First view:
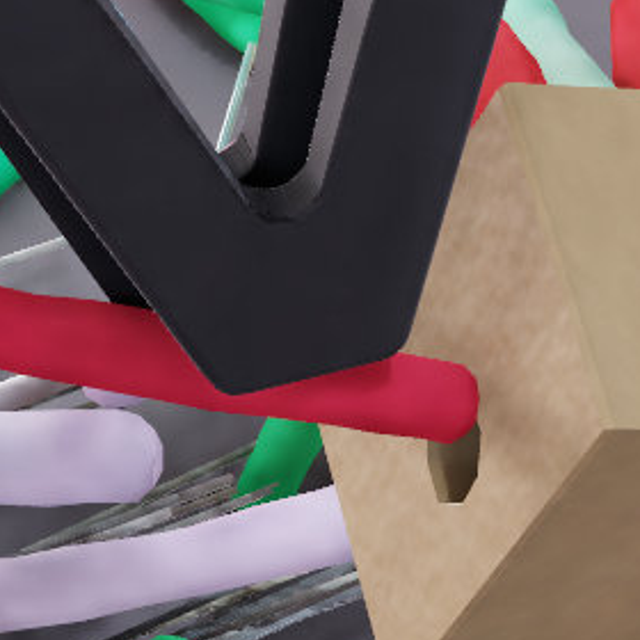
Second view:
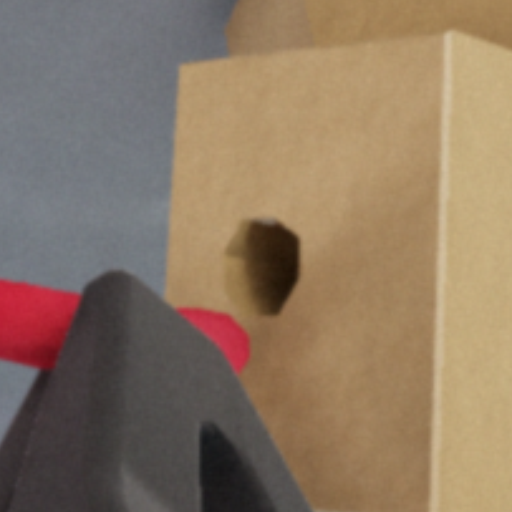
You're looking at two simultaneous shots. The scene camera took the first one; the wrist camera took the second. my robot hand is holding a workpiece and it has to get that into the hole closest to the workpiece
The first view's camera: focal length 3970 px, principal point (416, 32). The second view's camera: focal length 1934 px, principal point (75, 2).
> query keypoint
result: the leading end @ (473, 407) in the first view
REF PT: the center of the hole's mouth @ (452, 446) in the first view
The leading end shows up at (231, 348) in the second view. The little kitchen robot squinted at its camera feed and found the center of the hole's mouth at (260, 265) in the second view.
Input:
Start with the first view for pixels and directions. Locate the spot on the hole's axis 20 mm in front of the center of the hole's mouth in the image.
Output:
(215, 445)
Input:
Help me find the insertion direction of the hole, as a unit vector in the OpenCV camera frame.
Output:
[0.89, 0.05, 0.45]
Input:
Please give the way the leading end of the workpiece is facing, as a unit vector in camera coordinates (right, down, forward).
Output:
[0.92, 0.20, 0.34]
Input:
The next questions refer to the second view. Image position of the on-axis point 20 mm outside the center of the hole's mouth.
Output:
(103, 236)
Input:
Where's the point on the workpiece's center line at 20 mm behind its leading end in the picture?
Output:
(104, 326)
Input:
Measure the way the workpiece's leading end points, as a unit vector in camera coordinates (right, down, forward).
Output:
[0.57, 0.23, 0.79]
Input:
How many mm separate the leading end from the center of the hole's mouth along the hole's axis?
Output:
2 mm
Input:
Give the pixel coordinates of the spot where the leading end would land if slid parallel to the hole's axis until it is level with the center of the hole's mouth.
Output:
(245, 350)
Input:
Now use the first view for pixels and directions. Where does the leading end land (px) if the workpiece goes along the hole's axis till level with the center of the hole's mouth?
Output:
(495, 407)
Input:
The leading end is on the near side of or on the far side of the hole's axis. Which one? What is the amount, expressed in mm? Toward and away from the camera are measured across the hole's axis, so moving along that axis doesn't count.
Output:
7 mm to the near side
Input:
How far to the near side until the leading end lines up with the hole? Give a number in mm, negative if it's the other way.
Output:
-7
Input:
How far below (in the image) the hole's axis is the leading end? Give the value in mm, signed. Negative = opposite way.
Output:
-3
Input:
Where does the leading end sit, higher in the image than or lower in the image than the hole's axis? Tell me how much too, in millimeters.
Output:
3 mm higher
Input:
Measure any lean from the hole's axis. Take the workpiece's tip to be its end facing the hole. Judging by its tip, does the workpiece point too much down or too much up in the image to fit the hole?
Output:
down
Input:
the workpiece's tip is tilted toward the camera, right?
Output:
yes
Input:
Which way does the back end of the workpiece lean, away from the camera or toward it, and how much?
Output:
Away from the camera, 6 degrees.
